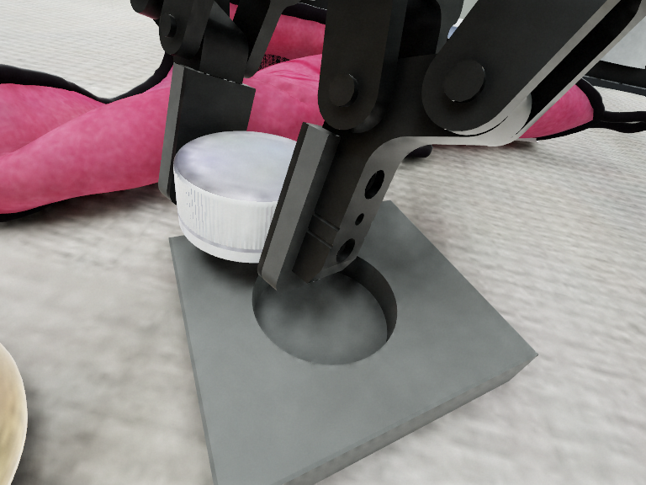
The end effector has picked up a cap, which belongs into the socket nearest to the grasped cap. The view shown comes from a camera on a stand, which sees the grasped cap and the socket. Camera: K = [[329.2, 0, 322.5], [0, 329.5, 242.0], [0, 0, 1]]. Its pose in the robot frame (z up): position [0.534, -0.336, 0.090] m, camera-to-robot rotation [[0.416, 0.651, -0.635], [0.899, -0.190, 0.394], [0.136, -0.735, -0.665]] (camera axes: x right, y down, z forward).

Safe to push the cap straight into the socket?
Not yet. Swing the cap's rear end 3° closer to the camera, pivoting on its lower end. Shift the cap 23 mm right and 17 mm closer to the camera. Then push it straight in.
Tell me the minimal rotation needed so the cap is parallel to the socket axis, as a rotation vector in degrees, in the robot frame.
[3, 2, 0]
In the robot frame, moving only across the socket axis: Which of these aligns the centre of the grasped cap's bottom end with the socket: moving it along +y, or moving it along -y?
+y
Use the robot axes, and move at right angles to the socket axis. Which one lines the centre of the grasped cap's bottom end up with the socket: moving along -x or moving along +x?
+x
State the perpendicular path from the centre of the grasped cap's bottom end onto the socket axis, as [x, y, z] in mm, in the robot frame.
[25.3, 13.5, 0.0]
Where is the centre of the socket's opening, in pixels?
[326, 296]
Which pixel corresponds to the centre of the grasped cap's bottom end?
[253, 216]
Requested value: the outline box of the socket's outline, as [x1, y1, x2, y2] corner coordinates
[251, 246, 396, 364]
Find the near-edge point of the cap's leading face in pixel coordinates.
[241, 263]
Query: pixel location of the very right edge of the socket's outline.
[396, 301]
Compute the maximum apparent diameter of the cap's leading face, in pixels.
143
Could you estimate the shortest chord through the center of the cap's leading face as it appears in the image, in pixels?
82
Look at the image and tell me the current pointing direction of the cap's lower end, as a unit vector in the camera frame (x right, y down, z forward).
[-0.16, 0.77, 0.62]
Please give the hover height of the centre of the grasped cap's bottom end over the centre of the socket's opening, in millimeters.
12
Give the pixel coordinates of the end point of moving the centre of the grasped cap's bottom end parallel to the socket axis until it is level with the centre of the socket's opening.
[253, 246]
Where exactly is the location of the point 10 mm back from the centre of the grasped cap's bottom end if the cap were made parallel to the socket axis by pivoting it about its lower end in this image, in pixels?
[253, 187]
